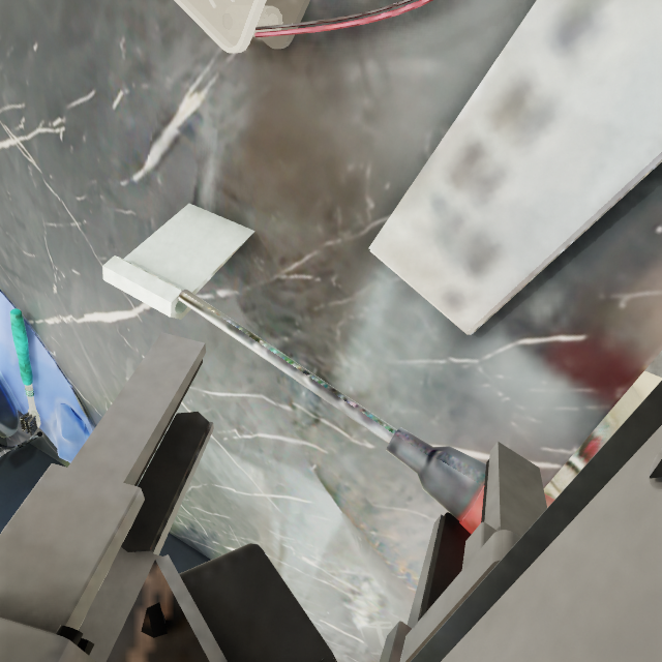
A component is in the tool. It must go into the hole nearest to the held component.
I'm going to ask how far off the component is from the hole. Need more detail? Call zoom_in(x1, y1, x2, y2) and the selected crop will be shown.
zoom_in(140, 240, 250, 350)
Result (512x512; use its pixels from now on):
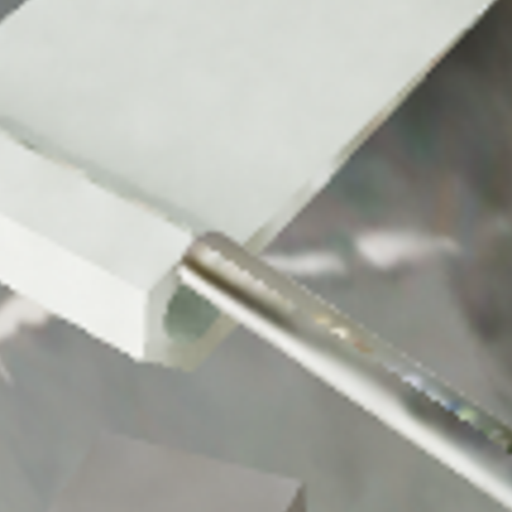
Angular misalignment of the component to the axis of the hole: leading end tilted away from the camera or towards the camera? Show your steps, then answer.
Leading end at (199,254)
30 mm back along its center line: (460,438)
If it were straight, that would be at (471,398)
The difference has a component of 12.1 px away from the camera
At about 6.76 px/mm, that's 12.1 / 6.76 = 1.8 mm
Its rear end leans asin(1.8 / 30) = 3° that way, so its leading end points towards the camera
Answer: Towards
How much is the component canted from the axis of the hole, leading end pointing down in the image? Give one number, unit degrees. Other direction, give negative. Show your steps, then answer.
Leading end at (199,254)
30 mm back along its center line: (460,438)
If it were straight, that would be at (471,398)
The difference has a component of 40.4 px down in the image
At about 12.76 px/mm, that's 40.4 / 12.76 = 3.2 mm
Its rear end leans asin(3.2 / 30) = 6° that way, so its leading end points up in the image
Answer: -6
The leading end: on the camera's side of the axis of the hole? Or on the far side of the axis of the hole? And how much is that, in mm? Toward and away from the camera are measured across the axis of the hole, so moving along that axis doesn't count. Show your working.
Leading end at (199,254), hole at (194,307)
Gap along the axis ≈ 2.0 mm
Pushed straight in, it lands at (182,245)
Its miss has a component of 40.9 px towards the camera
Scale that way ≈ 7.76 px/mm
Offset = 40.9 / 7.76 = 5.3 mm
Answer: Camera's side, 5.3 mm
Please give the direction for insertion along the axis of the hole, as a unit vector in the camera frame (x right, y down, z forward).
[-0.83, -0.40, 0.38]
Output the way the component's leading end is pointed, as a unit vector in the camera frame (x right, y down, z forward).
[-0.79, -0.51, 0.33]
